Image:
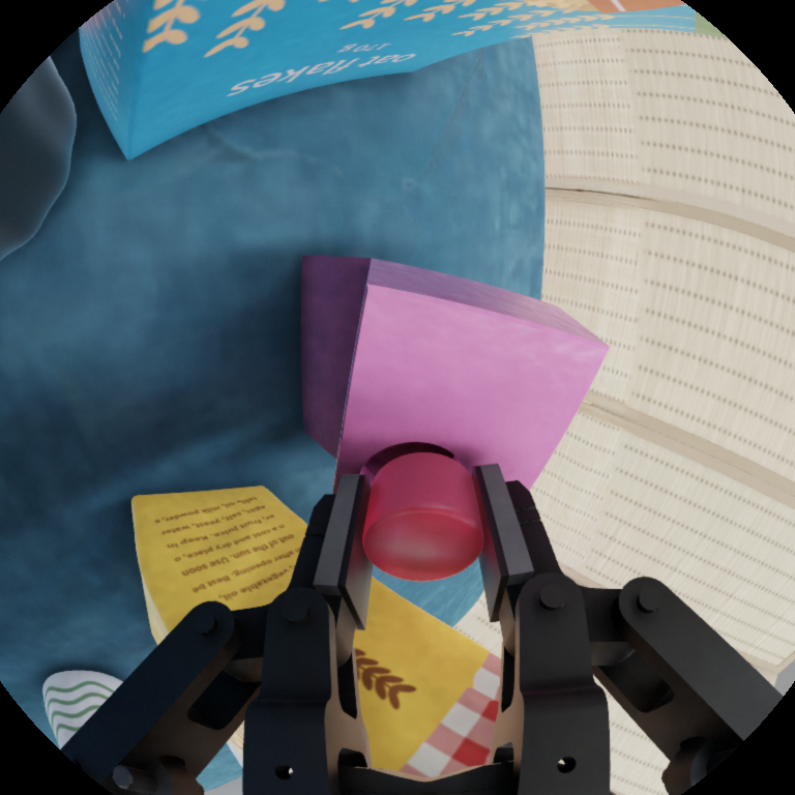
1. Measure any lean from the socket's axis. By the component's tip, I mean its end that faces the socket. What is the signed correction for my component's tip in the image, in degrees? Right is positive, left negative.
-5°
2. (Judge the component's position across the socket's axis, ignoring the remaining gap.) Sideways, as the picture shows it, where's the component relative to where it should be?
Too far right
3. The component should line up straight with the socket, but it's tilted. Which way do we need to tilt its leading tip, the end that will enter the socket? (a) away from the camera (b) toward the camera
b
